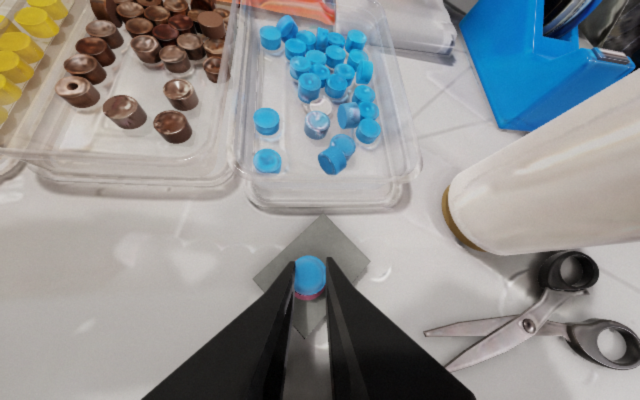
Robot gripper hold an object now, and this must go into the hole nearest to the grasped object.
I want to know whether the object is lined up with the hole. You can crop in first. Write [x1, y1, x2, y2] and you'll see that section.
[260, 240, 360, 340]
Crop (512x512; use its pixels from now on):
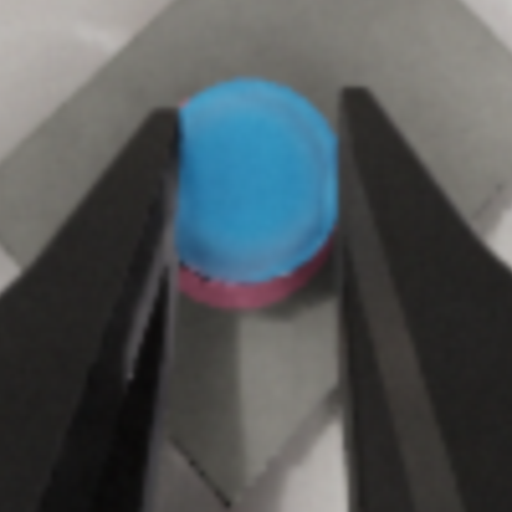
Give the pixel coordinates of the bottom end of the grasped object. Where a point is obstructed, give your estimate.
(240, 189)
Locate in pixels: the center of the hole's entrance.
(242, 192)
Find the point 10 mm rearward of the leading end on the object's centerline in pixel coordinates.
(248, 178)
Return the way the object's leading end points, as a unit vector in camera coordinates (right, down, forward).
[-0.14, 0.45, 0.88]
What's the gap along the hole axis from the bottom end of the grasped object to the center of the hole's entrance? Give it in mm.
Unclear when looking along the axis: roughly 0 to 9 mm. A look from the side would settle it.
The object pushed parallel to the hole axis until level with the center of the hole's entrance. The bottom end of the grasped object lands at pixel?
(237, 189)
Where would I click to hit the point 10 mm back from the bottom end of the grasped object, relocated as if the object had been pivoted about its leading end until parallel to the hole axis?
(251, 190)
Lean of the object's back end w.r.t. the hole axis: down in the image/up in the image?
Up
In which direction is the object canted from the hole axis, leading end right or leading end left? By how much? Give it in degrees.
Right, 1.6°
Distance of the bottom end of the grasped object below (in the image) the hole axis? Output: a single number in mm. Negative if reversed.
-0.3
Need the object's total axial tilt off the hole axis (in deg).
6.9°
